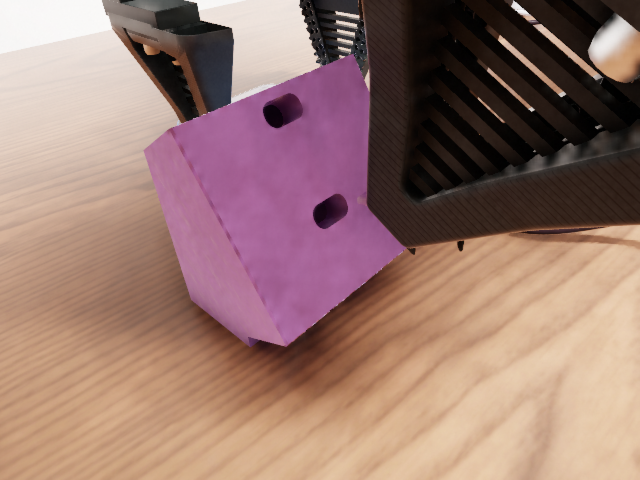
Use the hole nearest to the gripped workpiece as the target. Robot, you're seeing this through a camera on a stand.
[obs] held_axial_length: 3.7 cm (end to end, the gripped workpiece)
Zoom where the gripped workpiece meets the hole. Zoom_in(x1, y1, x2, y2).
zoom_in(280, 140, 400, 260)
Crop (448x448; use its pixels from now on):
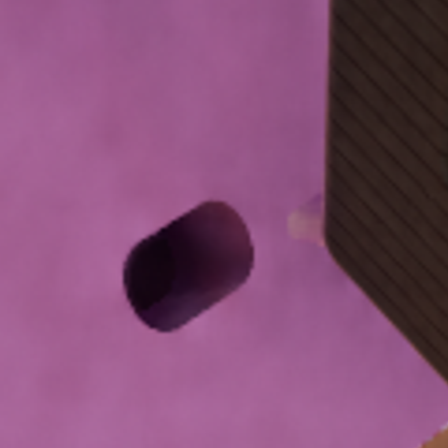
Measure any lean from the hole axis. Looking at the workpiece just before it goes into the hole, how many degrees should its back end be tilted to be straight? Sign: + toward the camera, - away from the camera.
+5°
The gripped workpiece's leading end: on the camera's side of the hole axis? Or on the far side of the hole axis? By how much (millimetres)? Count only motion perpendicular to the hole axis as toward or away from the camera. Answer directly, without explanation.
Far side, 1.3 mm
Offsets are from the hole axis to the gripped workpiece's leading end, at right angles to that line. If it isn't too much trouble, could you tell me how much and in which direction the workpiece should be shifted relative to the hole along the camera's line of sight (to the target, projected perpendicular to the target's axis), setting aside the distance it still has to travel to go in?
1.3 mm toward the camera
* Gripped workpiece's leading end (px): [325, 205]
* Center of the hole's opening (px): [190, 265]
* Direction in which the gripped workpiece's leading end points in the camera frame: [-0.66, -0.17, 0.73]
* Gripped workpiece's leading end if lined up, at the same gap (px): [318, 241]
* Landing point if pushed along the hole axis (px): [197, 232]
